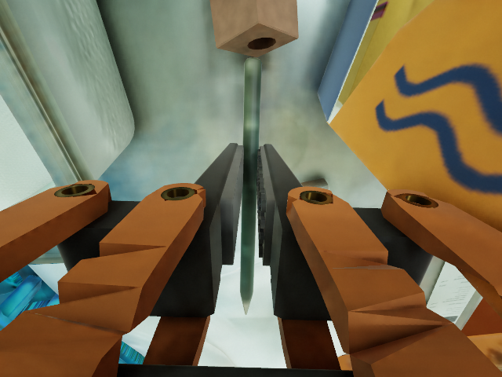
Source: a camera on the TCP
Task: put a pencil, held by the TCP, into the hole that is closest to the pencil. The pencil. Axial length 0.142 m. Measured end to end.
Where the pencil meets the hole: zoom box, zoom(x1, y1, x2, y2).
zoom(200, 0, 330, 130)
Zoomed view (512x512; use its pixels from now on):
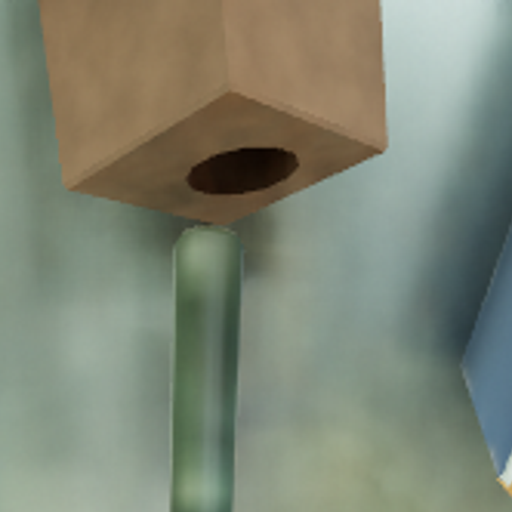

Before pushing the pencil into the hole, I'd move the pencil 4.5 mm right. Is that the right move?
Not yet. Swing the pencil's tail end 8.1° right, pivoting on its leading end. Then make that move, and guide it straight in.

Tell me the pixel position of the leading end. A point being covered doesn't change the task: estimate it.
(209, 236)

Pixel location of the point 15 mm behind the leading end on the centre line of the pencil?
(205, 372)

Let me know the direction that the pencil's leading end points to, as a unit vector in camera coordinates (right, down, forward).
[0.03, -0.97, -0.23]

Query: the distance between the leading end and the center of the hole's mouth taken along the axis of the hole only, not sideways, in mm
5.6

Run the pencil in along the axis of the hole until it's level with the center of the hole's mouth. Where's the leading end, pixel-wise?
(204, 183)
